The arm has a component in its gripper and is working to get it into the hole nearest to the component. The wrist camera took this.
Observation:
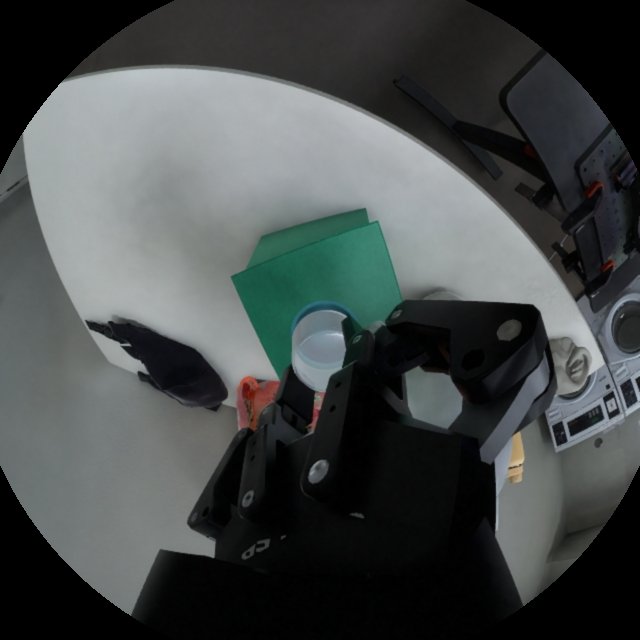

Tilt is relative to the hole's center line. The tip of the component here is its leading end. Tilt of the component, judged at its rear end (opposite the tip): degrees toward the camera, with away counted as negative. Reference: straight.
-2.6°
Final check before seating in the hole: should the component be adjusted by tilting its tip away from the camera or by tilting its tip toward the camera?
It should be adjusted by tilting its tip 2.6° away from the camera.
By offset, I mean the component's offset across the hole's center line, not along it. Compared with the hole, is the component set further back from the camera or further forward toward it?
Further forward
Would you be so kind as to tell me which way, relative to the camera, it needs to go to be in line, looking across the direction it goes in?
Away from the camera
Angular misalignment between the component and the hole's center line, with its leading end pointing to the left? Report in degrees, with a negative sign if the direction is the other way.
+3.9
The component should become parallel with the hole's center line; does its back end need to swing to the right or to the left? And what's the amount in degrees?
left, 3.9°
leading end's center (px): (326,342)
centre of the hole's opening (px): (325,335)
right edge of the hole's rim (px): (358,335)
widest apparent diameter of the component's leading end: 67 px
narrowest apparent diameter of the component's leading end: 61 px
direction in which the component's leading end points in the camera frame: [-0.04, -0.38, 0.93]
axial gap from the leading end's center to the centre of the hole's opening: 17 mm
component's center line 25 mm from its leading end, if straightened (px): (325,360)
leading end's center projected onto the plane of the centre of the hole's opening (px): (326,332)
